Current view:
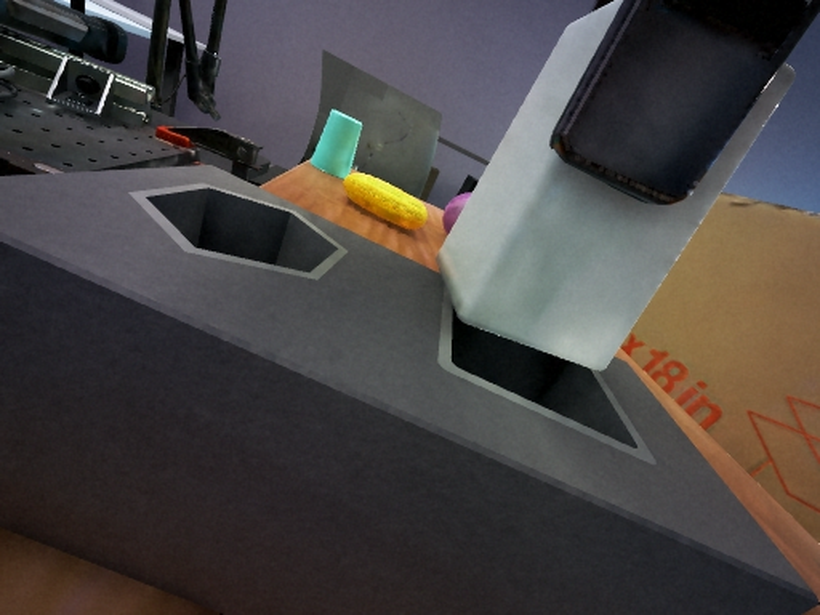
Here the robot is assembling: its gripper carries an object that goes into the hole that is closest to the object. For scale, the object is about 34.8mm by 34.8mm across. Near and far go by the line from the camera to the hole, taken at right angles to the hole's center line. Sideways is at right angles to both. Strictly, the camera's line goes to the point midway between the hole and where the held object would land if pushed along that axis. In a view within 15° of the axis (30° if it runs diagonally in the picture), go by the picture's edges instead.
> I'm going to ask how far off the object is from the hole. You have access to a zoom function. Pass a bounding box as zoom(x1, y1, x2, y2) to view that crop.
zoom(290, 100, 710, 520)
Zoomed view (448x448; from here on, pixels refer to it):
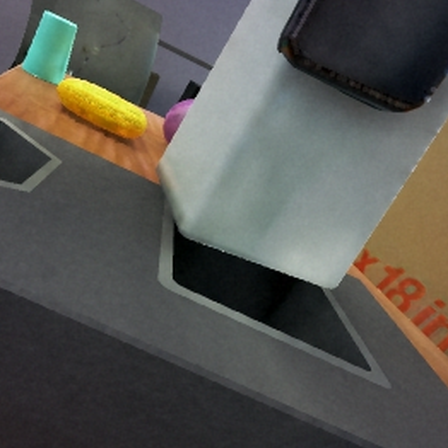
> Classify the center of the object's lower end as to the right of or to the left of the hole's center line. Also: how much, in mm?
8.9 mm left
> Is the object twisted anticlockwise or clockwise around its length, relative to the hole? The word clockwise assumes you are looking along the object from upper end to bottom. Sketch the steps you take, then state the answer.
Across its bottom, its midline runs from [163, 198] to [295, 248]
Matched to the hole, that would run from [162, 192] to [301, 255]
So it's rolled about 11° anticlockwise
Final answer: Anticlockwise
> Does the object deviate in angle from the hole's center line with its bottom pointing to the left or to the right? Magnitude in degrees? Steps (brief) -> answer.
Bottom at [232, 224]
30 mm back along its center line: [310, 96]
If it were straight, that would be at [313, 97]
The difference has a component of 3.2 px to the left
At about 5.33 px/mm, that's 3.2 / 5.33 = 0.6 mm
Its upper end leans asin(0.6 / 30) = 1° that way, so its bottom points to the right
Final answer: 1 degree right
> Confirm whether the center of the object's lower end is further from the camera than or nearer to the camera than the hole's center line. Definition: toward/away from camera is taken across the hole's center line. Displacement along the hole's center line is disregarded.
Further
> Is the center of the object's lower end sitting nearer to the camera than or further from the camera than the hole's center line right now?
Further
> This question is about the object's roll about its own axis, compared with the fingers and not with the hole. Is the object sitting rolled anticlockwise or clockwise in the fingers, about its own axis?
Anticlockwise
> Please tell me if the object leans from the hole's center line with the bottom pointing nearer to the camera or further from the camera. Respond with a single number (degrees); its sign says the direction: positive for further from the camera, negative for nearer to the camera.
-1
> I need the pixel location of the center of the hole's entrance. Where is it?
[254, 271]
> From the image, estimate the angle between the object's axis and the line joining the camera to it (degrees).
74
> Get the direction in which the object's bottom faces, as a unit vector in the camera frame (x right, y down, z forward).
[-0.40, 0.83, 0.39]
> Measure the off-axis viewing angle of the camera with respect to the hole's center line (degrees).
69
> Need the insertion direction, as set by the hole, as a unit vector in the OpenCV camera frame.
[-0.41, 0.82, 0.40]
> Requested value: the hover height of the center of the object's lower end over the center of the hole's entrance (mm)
2.4
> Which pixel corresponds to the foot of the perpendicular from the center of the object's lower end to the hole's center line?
[261, 261]
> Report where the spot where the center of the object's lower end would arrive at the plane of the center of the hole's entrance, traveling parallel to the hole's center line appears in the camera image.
[227, 233]
